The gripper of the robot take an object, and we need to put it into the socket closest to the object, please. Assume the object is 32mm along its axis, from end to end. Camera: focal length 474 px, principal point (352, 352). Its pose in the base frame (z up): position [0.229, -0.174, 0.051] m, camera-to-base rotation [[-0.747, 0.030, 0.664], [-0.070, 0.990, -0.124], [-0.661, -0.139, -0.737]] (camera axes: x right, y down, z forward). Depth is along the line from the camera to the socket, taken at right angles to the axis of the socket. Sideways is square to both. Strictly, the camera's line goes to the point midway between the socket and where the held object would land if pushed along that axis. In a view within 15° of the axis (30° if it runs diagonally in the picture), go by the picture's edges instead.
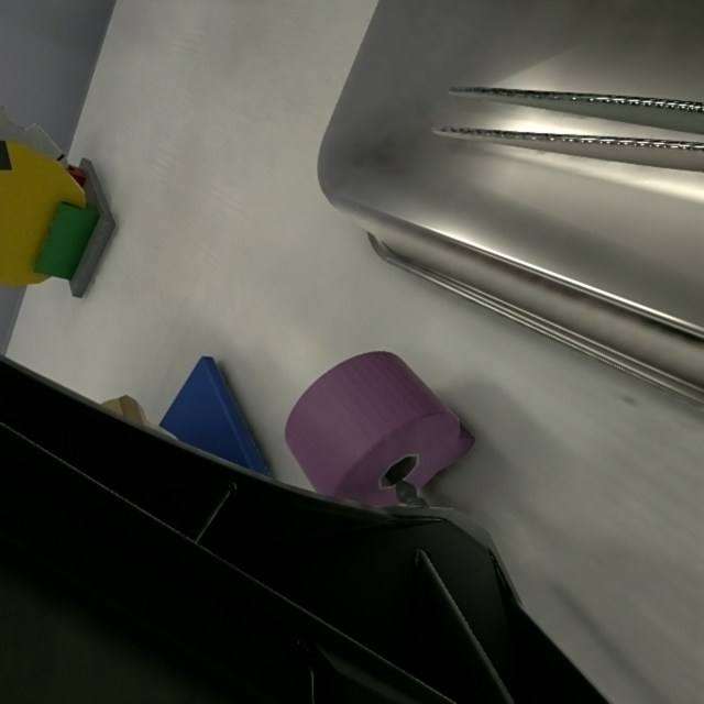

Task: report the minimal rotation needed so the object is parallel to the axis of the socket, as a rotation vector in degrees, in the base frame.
[-1, -1, 0]
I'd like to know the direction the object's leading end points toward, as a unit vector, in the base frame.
[0.77, -0.64, -0.02]
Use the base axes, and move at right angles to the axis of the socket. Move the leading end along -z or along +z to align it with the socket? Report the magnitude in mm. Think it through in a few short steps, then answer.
Move right ≈ 1.9 mm, along [-0.55, -0.67, -0.50]
Move to the far side ≈ 3.8 mm, along [0.32, 0.38, -0.87]
z: 1.9 × -0.5 + 3.8 × -0.87 = -4.3 mm
Answer: -z, 4.3 mm
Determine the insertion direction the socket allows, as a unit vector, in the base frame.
[0.77, -0.64, 0.00]
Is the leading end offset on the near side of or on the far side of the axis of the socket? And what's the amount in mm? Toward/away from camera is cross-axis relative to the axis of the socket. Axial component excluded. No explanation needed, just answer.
near side, 3.8 mm
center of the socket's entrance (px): (399, 471)
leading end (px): (398, 482)
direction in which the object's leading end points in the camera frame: [-0.51, -0.61, 0.61]
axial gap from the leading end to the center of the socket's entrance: 3.8 mm
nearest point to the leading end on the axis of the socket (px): (406, 481)
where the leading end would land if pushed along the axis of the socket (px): (390, 471)
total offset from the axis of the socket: 4.3 mm
